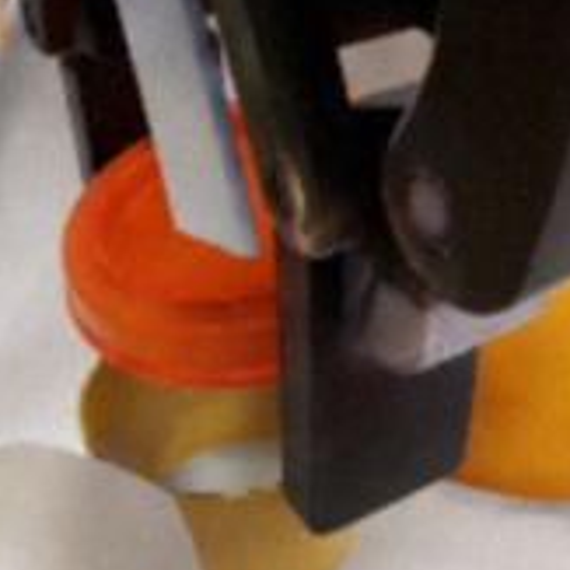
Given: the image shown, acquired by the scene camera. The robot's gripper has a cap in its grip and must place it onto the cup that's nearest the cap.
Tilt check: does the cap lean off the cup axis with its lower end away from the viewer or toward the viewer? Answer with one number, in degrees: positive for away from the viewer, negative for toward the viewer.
+4.6
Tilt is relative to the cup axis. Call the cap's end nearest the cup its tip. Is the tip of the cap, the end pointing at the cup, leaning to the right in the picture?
Yes
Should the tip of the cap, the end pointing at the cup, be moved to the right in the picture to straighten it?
No
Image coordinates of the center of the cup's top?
(232, 381)
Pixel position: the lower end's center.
(263, 241)
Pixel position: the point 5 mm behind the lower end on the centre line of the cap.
(254, 208)
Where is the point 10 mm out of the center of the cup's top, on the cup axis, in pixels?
(222, 322)
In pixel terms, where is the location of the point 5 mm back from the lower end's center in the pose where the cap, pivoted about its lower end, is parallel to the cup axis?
(258, 206)
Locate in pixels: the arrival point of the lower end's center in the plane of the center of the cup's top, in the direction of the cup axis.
(282, 381)
